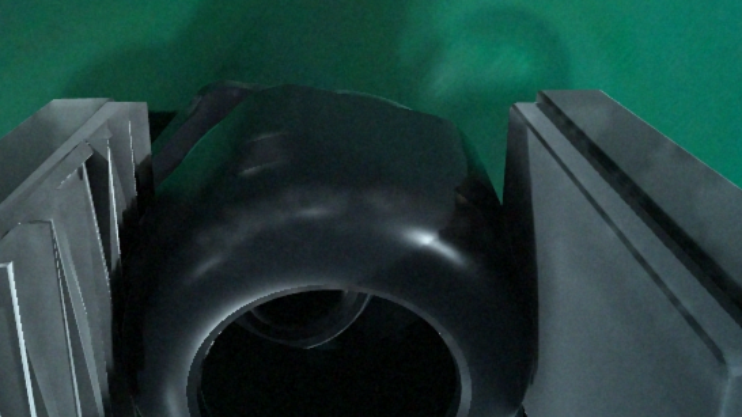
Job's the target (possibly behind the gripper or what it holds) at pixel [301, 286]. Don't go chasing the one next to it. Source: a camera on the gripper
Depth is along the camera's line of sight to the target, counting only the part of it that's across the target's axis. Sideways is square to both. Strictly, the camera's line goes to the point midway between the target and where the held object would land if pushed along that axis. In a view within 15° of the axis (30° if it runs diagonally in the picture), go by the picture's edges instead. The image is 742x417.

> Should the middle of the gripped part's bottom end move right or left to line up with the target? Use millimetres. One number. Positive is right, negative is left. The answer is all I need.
-5.7
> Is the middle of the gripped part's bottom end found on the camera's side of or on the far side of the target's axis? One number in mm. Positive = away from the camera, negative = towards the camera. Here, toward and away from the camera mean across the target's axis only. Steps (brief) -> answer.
Leading end at (324,237), target at (301,286)
Gap along the axis ≈ 9.3 mm
Pushed straight on, it lands at (304,207)
Its miss has a component of 66.3 px towards the camera
Scale that way ≈ 6.52 px/mm
Offset = 66.3 / 6.52 = 10.2 mm
So: -10.2
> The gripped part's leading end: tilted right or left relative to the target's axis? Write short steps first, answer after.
Leading end at (324,237)
20 mm back along its center line: (327,350)
If it were straight, that would be at (384,327)
The difference has a component of 60.3 px left
At about 10.56 px/mm, that's 60.3 / 10.56 = 5.7 mm
Its rear end leans asin(5.7 / 20) = 17° that way, so its leading end points right
So: right
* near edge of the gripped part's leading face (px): (249,102)
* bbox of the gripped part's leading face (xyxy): [163, 86, 486, 361]
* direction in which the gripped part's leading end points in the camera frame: [0.01, -0.47, 0.88]
